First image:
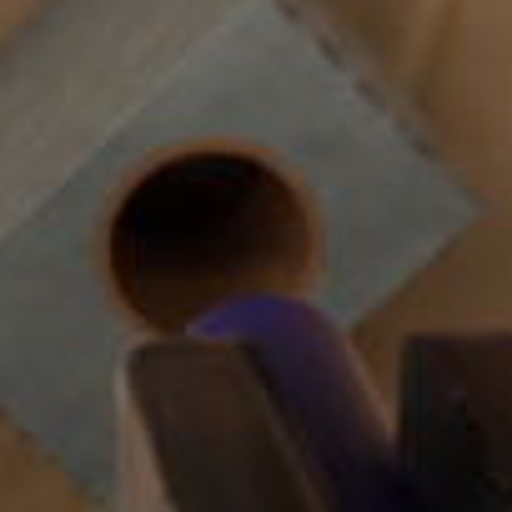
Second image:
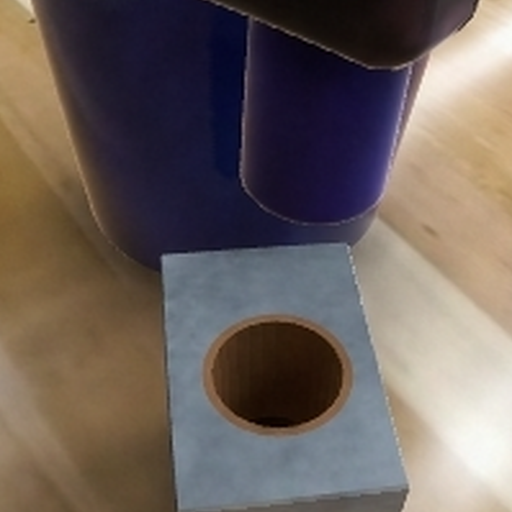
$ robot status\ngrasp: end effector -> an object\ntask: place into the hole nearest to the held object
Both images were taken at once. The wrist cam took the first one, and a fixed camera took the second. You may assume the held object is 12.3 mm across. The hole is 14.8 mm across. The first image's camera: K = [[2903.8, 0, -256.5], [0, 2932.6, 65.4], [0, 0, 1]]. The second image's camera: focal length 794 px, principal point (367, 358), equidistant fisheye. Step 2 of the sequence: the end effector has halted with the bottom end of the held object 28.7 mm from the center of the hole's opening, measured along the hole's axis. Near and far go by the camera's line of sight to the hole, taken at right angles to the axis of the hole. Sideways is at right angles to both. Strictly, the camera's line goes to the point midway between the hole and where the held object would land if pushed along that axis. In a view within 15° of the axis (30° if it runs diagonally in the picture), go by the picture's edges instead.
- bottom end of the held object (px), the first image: (262, 380)
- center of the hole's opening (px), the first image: (209, 247)
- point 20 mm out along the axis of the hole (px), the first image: (253, 353)
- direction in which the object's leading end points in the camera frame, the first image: [0.02, -0.28, 0.96]
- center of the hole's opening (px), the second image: (277, 372)
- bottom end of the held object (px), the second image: (313, 179)
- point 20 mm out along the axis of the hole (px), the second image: (284, 246)
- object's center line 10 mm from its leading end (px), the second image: (326, 82)
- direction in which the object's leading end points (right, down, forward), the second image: [-0.15, 0.60, 0.78]
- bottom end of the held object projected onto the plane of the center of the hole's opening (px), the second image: (295, 375)
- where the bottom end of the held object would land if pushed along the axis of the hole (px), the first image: (197, 223)
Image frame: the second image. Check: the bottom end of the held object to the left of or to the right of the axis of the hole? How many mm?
2.0 mm right
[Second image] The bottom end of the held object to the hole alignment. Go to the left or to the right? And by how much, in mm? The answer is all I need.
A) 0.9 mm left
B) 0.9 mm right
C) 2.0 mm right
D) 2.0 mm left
D
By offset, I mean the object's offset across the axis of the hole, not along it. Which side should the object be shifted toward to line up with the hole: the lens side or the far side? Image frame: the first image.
the far side
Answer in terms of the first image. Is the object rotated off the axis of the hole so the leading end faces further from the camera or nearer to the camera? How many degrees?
1.4 degrees further
